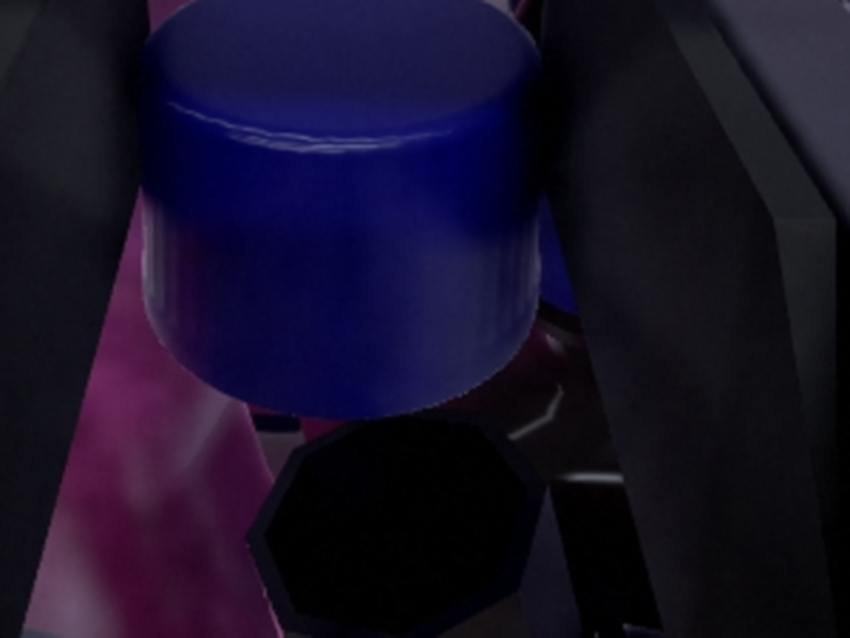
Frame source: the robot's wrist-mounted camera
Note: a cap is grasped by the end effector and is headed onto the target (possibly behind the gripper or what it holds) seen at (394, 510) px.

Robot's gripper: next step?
Tilt the cap's upper end 13 degrees left and 5 degrees away from the camera, pivoting on its lower end. Shift the cap 1.1 mm left and 3.8 mm toward the camera. Then slide it straight on.

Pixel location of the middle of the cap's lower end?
(339, 274)

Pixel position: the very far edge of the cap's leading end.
(311, 171)

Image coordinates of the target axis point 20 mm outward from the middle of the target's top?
(328, 288)

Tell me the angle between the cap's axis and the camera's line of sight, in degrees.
53 degrees

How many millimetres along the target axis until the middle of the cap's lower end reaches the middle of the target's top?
18.3 mm

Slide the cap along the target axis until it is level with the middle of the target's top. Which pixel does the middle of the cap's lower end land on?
(396, 469)

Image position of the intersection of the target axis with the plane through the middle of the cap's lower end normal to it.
(334, 309)

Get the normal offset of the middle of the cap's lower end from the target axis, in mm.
3.9 mm

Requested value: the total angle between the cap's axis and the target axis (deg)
14 degrees
